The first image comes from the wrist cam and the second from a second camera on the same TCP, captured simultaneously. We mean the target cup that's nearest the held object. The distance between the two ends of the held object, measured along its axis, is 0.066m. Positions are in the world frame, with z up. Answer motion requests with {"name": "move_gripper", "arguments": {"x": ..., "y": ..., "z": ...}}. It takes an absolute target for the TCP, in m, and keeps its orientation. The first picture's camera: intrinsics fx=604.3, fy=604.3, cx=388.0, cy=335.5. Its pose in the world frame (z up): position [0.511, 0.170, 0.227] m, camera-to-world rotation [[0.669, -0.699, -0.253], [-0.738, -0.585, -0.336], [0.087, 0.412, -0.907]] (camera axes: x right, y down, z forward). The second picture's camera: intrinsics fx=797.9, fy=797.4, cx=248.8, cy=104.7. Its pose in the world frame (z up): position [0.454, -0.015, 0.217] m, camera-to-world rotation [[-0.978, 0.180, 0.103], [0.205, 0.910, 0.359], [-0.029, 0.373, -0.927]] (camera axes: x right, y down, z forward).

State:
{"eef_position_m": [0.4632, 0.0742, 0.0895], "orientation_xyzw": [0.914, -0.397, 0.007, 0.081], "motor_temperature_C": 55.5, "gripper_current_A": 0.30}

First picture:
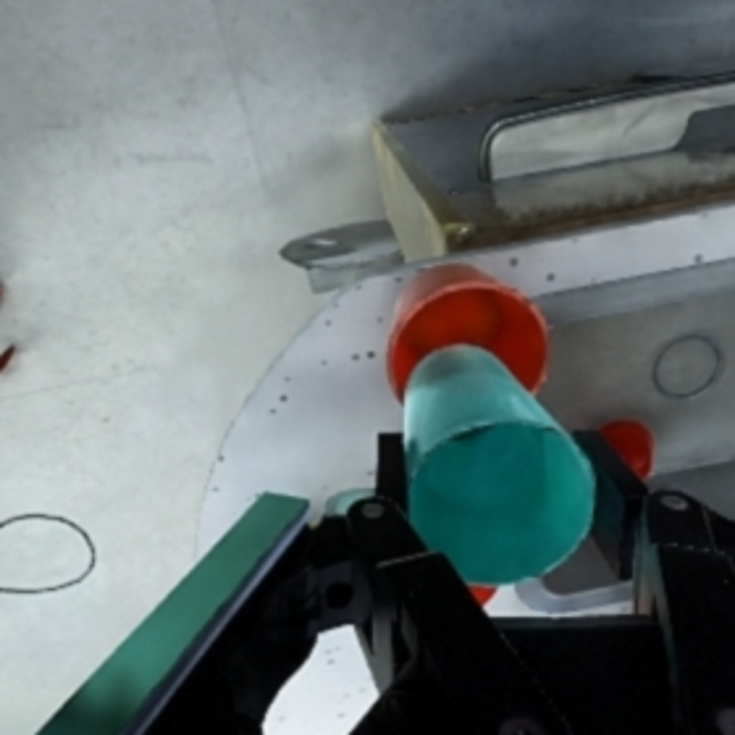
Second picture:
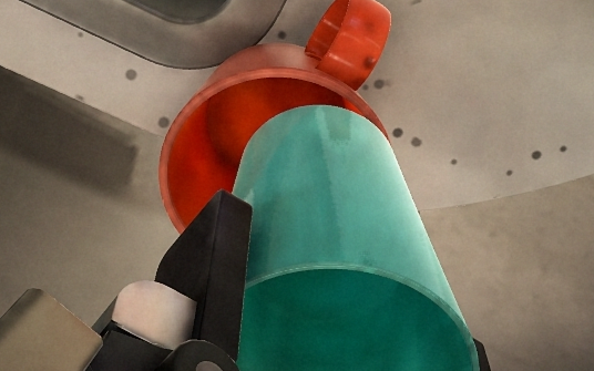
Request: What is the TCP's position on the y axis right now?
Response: 0.0742
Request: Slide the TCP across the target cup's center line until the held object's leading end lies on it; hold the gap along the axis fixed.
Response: {"name": "move_gripper", "arguments": {"x": 0.4737, "y": 0.0772, "z": 0.0895}}
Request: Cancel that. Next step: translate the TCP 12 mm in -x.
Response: {"name": "move_gripper", "arguments": {"x": 0.4512, "y": 0.0742, "z": 0.0895}}
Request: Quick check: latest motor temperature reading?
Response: 55.5 C
